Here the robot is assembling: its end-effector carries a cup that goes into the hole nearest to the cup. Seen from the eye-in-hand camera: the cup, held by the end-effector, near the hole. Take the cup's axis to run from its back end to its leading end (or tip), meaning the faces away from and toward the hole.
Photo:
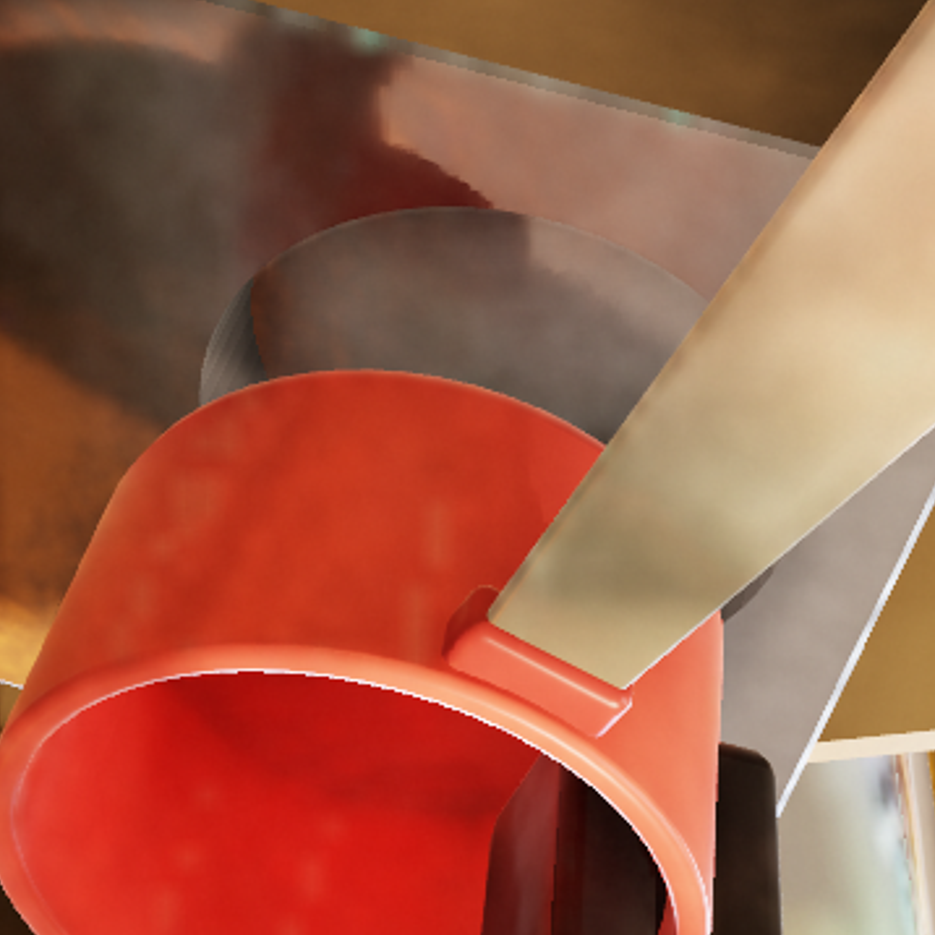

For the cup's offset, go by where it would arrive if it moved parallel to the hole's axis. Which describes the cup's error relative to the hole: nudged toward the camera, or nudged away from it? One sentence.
It's nudged toward the camera.

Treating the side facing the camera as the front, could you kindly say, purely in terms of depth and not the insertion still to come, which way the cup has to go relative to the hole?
Toward the back

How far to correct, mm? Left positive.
-3 mm

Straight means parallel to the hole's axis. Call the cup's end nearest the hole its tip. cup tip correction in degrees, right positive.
3
